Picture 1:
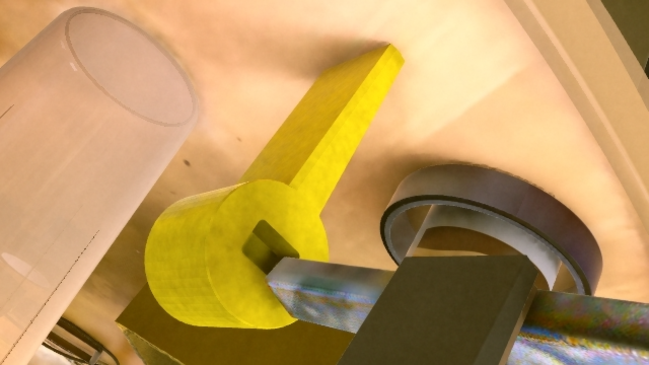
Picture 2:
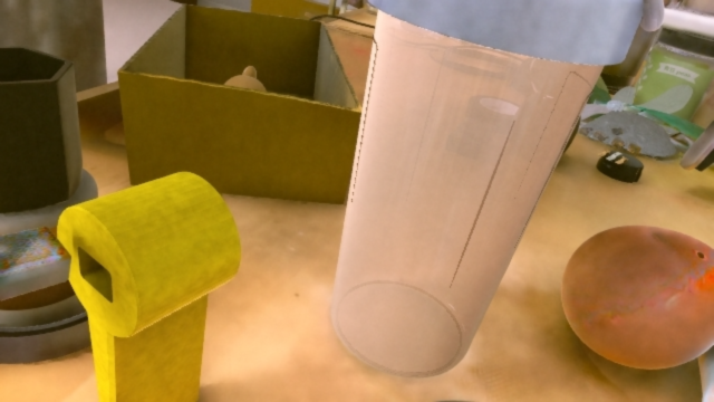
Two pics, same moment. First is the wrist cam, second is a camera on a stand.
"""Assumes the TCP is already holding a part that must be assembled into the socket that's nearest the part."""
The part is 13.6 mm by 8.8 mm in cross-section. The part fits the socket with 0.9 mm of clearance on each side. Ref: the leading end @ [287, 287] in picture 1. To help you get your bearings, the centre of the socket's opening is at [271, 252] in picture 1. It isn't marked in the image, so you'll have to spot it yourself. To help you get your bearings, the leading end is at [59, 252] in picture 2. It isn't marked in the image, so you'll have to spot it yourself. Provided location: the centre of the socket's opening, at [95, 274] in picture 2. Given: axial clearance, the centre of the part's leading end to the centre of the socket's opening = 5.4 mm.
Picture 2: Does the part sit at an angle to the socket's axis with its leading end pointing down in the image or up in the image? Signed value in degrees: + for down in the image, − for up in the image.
7
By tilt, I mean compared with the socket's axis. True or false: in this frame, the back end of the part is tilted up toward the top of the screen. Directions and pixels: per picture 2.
True
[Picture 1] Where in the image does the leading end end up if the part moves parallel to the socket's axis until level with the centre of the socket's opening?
[274, 287]
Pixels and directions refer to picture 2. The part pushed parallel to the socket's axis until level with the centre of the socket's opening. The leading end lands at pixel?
[80, 244]
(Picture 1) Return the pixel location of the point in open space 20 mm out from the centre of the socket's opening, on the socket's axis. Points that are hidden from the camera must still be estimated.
[320, 247]
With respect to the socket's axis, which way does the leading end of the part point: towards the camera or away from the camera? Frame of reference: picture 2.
Away
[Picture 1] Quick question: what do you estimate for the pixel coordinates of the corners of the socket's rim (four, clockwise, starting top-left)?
[261, 217], [301, 255], [281, 288], [239, 250]
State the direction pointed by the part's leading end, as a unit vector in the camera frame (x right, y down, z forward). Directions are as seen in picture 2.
[0.60, -0.19, 0.78]
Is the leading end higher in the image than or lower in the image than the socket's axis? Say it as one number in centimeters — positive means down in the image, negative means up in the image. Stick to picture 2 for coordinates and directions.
-0.86
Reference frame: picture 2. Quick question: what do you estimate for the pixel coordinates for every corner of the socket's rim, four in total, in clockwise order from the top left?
[77, 244], [111, 273], [113, 305], [80, 275]
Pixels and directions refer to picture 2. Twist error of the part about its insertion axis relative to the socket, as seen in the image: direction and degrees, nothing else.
clockwise 8°
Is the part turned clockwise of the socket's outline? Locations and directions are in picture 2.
Yes.
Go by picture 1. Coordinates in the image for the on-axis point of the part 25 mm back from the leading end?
[352, 299]
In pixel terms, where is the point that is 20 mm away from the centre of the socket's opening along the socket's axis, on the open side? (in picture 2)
[11, 310]
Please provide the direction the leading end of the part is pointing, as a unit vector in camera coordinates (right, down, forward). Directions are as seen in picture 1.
[-0.60, 0.01, 0.80]
